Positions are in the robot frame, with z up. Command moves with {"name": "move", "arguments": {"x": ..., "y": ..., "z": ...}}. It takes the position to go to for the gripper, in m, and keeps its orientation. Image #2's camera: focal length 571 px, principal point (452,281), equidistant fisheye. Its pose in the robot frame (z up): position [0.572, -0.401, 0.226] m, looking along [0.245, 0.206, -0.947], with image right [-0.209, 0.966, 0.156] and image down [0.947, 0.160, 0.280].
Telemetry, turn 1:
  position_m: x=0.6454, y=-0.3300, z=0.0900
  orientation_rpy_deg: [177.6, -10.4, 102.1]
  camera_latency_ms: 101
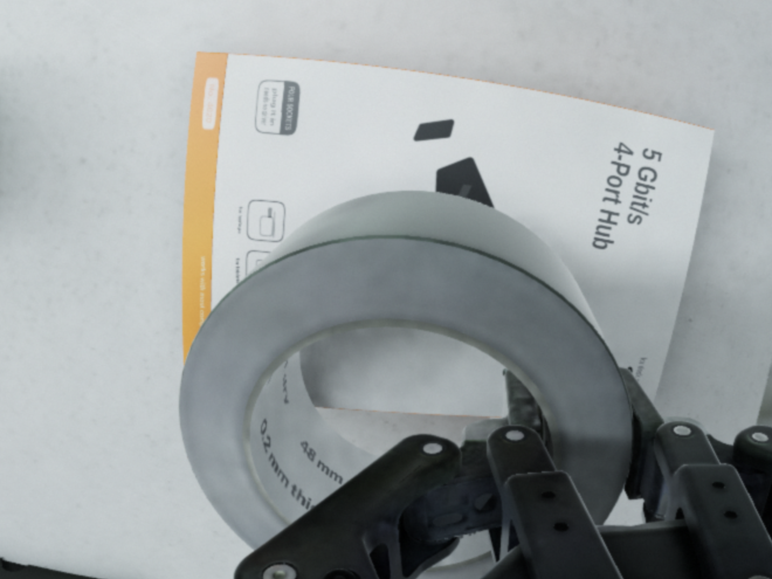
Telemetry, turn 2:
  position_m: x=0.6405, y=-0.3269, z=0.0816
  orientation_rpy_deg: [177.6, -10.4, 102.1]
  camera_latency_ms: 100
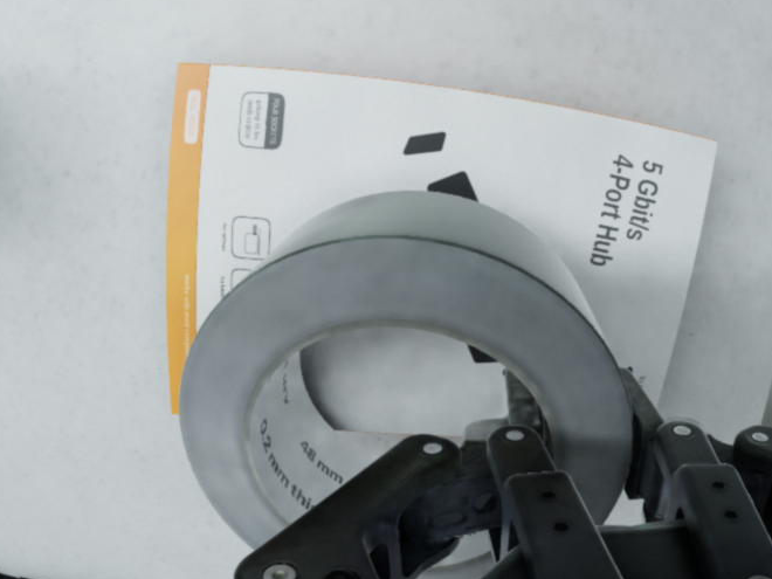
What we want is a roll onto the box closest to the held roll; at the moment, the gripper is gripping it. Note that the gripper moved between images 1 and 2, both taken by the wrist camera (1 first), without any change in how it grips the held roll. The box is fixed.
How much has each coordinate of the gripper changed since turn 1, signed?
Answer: x=-0.0049, y=0.0031, z=-0.0084

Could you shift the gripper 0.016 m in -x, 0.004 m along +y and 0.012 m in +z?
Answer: {"name": "move", "arguments": {"x": 0.6245, "y": -0.3229, "z": 0.0936}}

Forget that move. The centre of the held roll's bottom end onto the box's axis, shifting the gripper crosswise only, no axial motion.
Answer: {"name": "move", "arguments": {"x": 0.6124, "y": -0.3201, "z": 0.0816}}
